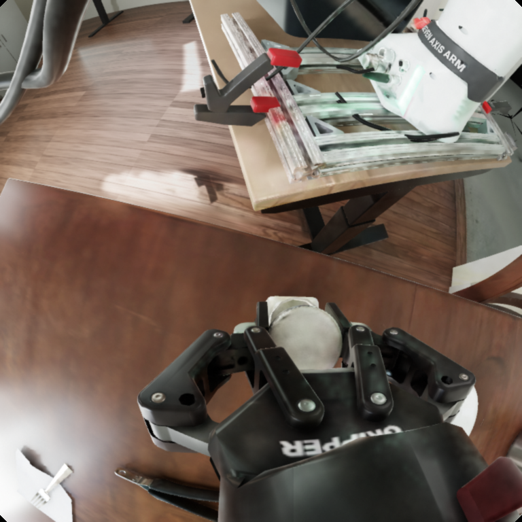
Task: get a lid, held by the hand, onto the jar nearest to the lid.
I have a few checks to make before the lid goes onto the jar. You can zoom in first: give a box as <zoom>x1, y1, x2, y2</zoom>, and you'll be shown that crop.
<zoom>220, 260, 370, 410</zoom>
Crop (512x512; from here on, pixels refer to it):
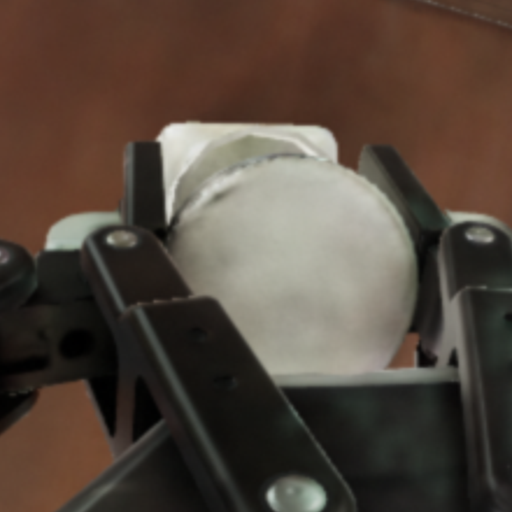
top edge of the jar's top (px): (262, 126)
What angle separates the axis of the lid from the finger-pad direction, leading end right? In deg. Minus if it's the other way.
1.4
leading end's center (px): (283, 282)
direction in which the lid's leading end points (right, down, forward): [-0.01, 0.20, 0.98]
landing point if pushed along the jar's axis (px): (257, 266)
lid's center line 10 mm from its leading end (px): (294, 290)
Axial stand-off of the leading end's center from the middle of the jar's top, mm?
Unclear from nearly end-on: roughly 14 to 32 mm. A look from the side would help.
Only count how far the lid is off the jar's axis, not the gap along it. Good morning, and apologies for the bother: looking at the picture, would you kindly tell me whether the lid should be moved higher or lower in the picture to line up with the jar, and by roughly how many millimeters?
Higher, by 9.6 mm
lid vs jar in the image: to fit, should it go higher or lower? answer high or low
high
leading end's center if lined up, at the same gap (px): (289, 226)
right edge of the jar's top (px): (354, 216)
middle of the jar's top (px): (263, 220)
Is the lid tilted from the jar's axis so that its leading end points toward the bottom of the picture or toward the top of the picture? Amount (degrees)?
up, 0.7°
